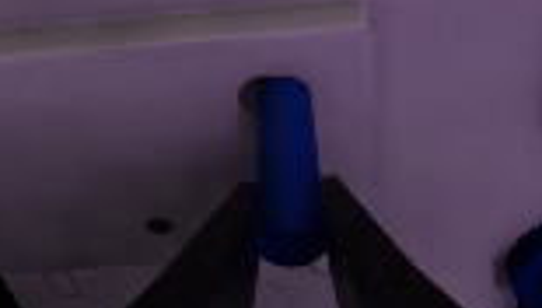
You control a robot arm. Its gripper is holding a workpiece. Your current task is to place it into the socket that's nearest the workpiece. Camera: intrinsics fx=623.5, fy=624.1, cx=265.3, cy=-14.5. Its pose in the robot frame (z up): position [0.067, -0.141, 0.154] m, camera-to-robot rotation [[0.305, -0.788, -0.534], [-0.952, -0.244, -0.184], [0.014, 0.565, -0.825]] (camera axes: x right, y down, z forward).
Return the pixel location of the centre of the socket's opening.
(266, 97)
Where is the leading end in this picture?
(284, 95)
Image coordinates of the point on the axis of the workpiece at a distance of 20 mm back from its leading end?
(287, 148)
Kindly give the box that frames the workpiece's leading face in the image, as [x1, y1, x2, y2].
[256, 74, 311, 114]
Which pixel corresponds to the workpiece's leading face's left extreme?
(256, 96)
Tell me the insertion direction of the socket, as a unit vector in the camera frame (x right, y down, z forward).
[-0.01, -0.56, 0.83]
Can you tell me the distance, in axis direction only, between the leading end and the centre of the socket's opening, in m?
0.002
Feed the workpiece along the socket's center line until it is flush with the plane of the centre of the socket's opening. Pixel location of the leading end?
(283, 91)
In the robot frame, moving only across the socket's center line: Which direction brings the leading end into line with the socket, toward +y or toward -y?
+y
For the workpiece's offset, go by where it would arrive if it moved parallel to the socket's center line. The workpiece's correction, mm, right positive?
-5 mm
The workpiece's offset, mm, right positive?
5 mm
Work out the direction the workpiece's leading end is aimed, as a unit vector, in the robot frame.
[0.00, 0.00, -1.00]
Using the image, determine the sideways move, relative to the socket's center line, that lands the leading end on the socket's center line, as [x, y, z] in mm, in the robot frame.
[-3.9, 4.2, 0.0]
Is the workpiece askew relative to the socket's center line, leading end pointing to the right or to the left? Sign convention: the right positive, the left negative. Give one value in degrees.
0
